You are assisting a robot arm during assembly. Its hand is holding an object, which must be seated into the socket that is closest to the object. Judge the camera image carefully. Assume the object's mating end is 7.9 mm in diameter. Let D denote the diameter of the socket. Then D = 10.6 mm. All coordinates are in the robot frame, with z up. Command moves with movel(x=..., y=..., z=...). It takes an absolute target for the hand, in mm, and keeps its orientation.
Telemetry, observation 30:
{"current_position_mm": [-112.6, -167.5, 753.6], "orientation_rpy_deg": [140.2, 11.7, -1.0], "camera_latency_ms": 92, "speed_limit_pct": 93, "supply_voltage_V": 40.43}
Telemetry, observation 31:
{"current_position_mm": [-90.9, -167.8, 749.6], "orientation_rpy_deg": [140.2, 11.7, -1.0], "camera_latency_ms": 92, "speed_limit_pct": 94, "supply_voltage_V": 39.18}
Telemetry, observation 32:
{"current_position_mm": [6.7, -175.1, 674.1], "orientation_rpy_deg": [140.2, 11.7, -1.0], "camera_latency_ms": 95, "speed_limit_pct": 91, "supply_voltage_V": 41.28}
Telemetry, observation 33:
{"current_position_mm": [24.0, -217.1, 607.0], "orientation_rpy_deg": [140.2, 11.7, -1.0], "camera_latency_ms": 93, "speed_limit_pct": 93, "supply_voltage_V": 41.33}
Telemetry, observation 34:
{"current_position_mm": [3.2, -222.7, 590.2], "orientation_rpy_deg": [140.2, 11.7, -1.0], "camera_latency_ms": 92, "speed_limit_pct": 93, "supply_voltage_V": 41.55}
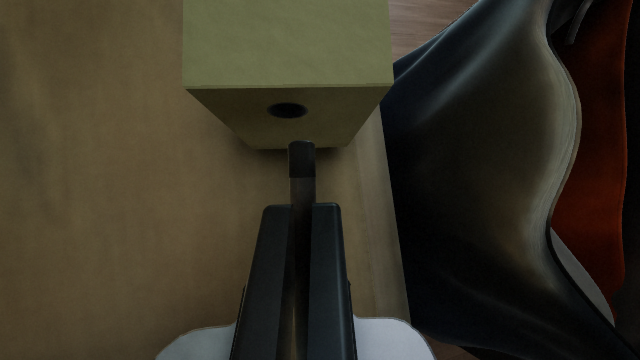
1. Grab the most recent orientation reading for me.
[140.2, 11.7, -1.0]

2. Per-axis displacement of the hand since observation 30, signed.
[115.8, -55.2, -163.4]
